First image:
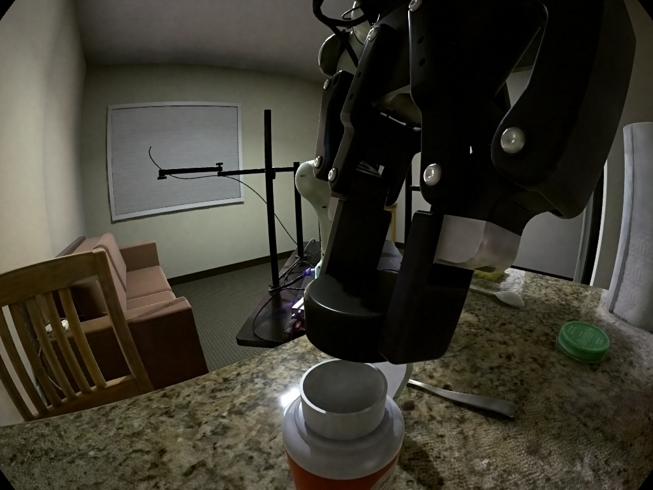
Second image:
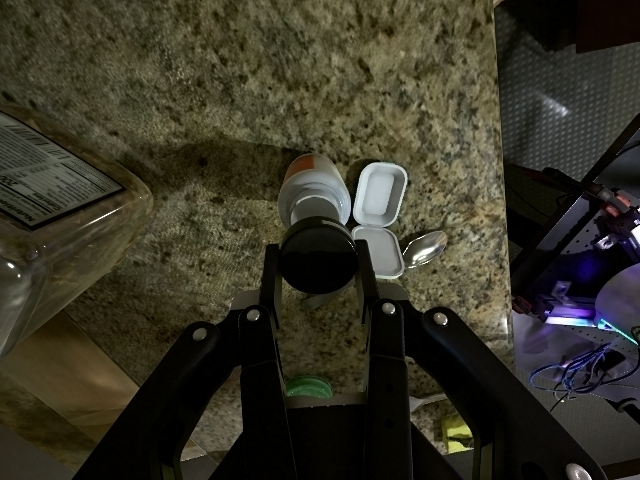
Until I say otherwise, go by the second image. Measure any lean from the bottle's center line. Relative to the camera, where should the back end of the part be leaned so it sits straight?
Toward the camera

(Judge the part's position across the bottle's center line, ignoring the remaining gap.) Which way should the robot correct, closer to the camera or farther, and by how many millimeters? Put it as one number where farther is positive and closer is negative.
-8.4 mm

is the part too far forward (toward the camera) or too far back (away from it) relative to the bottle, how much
too far back, 8.4 mm

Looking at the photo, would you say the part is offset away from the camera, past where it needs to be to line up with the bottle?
Yes
